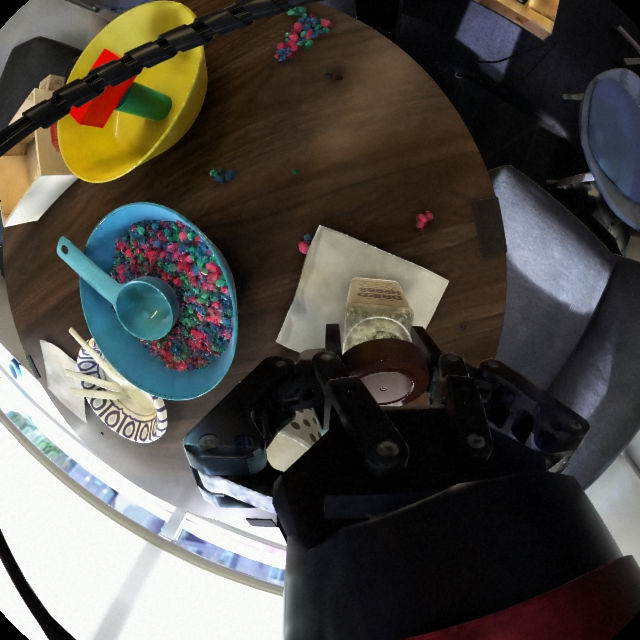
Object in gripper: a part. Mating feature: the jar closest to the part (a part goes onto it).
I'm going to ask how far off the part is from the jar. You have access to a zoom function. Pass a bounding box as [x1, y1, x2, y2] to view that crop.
[300, 310, 440, 450]
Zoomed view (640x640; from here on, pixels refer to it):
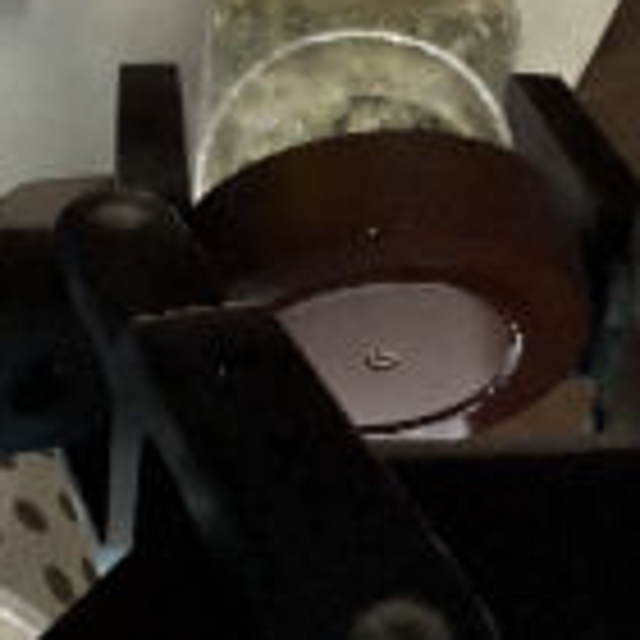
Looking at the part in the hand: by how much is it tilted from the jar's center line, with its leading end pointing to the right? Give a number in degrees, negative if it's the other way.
-1
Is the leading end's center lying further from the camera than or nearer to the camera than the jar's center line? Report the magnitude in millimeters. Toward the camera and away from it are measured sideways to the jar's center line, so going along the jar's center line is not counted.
1.0 mm nearer
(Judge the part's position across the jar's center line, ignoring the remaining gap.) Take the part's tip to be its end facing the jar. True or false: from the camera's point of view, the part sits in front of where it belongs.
True
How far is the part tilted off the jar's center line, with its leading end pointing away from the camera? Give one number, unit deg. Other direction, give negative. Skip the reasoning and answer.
-25
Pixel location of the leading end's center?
(371, 264)
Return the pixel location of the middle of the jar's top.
(361, 221)
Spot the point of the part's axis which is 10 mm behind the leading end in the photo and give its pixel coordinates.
(380, 341)
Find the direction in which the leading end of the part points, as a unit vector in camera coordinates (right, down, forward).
[0.03, -0.70, 0.71]
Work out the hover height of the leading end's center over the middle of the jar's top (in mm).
12.0
